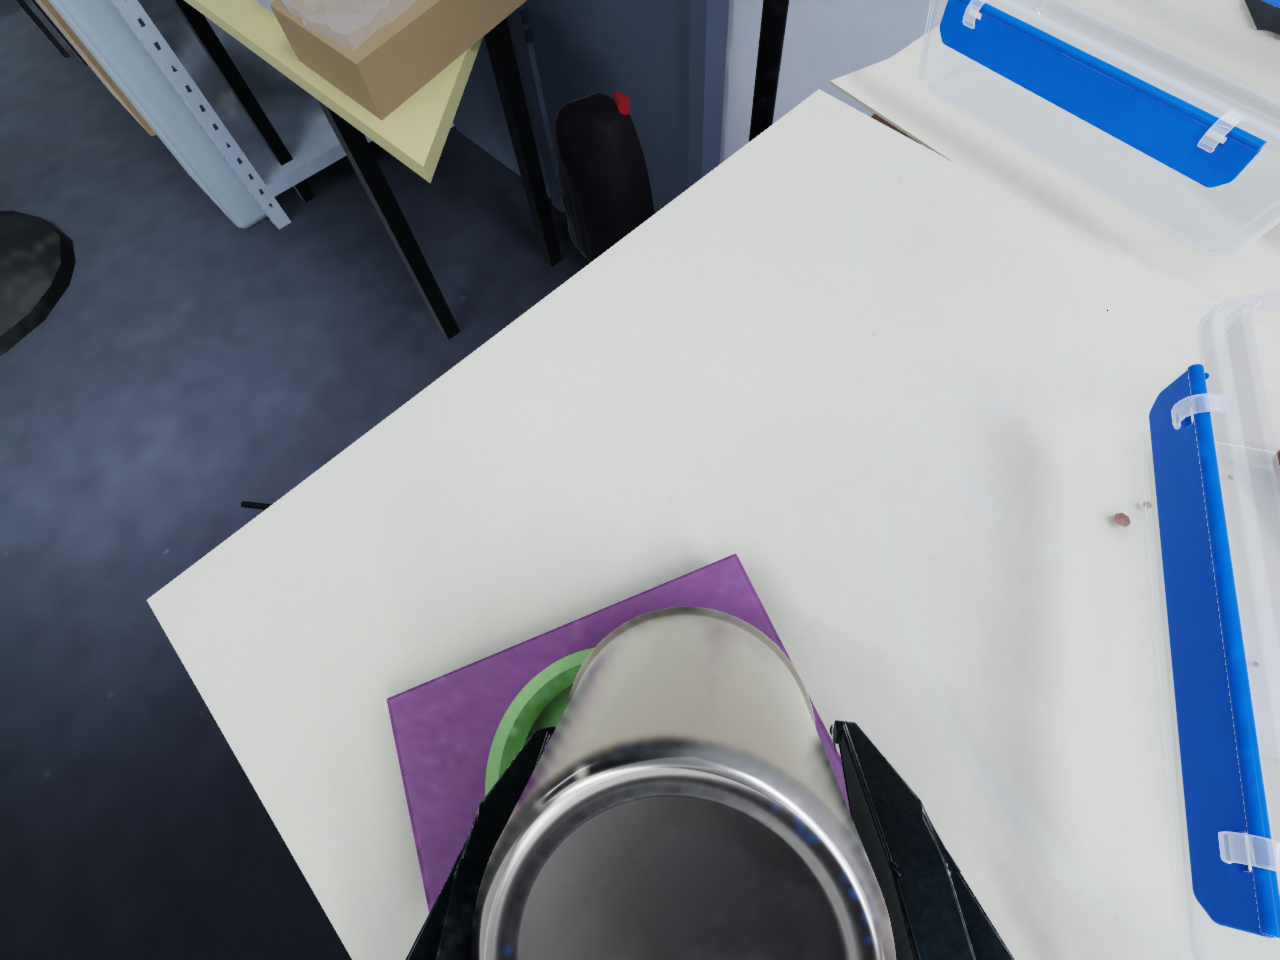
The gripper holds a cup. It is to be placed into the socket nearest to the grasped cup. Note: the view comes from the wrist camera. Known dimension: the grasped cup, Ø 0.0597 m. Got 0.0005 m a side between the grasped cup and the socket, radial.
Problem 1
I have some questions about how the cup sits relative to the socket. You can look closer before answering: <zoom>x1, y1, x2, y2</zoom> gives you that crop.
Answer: <zoom>410, 330, 1040, 960</zoom>
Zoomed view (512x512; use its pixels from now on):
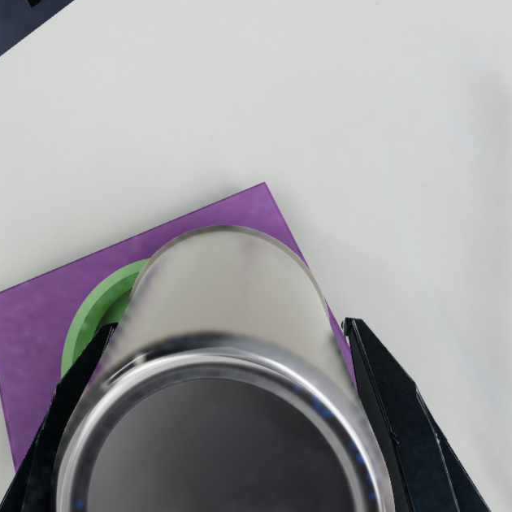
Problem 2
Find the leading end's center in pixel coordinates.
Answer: (225, 327)
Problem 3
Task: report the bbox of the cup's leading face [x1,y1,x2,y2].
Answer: [126, 225, 329, 433]
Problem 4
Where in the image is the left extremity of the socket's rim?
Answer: (72, 360)
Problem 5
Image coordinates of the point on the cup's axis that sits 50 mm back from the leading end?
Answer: (221, 414)
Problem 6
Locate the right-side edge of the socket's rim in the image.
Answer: (253, 360)
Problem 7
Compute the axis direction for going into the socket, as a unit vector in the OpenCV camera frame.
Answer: [0.06, 0.45, 0.89]
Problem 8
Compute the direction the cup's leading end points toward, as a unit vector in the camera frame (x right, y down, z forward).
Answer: [0.09, 0.08, 0.99]
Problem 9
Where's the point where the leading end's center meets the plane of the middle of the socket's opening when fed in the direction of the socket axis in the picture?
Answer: (225, 332)
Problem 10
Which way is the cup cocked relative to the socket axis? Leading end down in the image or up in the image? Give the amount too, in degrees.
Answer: up, 22°
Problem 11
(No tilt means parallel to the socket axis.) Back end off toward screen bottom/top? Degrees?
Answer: Toward screen bottom, 22°
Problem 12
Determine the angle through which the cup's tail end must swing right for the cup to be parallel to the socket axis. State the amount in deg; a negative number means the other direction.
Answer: 2
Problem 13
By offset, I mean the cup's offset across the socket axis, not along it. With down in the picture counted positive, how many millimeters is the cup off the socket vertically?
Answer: -8.4 mm
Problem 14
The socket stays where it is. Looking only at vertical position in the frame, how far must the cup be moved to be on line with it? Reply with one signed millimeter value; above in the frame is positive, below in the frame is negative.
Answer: -8.4 mm
